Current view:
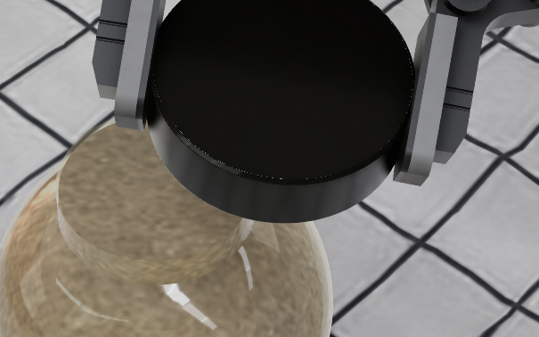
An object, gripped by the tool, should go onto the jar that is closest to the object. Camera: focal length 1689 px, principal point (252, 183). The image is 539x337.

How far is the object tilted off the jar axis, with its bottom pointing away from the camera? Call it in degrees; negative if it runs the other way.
8.9
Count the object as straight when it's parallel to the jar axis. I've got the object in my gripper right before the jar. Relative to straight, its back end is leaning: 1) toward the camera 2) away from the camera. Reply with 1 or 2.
1
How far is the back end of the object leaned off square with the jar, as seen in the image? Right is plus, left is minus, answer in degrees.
4.8°
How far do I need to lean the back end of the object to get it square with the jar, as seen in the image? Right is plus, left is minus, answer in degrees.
-4.8°
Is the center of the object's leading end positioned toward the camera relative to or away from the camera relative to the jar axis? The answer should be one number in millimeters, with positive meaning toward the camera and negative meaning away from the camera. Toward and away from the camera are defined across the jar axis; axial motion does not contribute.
8.6
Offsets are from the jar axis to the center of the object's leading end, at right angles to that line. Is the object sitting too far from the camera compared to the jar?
No
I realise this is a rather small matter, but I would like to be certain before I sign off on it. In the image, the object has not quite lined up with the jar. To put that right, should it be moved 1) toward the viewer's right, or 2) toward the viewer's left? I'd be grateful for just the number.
2
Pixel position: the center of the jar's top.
(155, 182)
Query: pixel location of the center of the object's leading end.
(276, 113)
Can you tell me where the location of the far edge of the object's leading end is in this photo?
(272, 11)
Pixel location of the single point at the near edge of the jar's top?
(154, 260)
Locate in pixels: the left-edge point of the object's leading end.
(146, 109)
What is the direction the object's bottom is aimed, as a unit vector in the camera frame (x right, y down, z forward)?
[-0.09, 0.54, 0.84]
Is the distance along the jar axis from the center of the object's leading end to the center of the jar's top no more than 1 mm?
no
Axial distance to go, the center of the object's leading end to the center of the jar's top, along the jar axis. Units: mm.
33.9 mm
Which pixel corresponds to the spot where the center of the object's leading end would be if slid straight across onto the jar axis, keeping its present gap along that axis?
(149, 90)
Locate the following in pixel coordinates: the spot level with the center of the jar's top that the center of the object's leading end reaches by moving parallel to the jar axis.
(274, 204)
